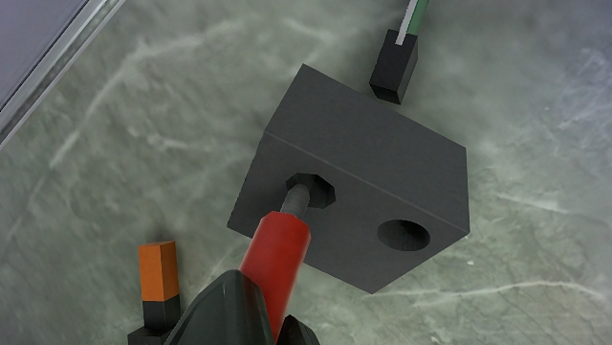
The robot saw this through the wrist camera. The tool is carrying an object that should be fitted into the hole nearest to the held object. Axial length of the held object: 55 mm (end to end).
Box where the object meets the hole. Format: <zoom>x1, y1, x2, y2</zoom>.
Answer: <zoom>230, 145, 430, 345</zoom>
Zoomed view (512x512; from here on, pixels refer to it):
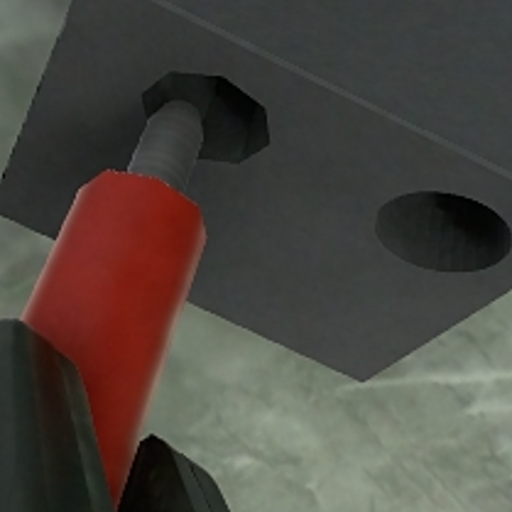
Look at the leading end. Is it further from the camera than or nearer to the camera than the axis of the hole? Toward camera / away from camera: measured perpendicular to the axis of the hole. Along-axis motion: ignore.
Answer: Nearer
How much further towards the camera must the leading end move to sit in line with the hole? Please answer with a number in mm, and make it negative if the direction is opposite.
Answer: -3
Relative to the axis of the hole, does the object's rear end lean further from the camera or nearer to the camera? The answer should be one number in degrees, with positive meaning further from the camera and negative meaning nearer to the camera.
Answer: 1
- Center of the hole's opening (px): [205, 119]
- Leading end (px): [183, 110]
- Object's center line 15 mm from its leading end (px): [137, 227]
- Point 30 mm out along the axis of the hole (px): [113, 373]
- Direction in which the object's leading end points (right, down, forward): [0.28, -0.71, 0.65]
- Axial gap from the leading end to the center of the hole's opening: 2 mm
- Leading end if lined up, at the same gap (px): [200, 133]
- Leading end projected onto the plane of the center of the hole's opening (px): [189, 96]
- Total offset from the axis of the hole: 4 mm
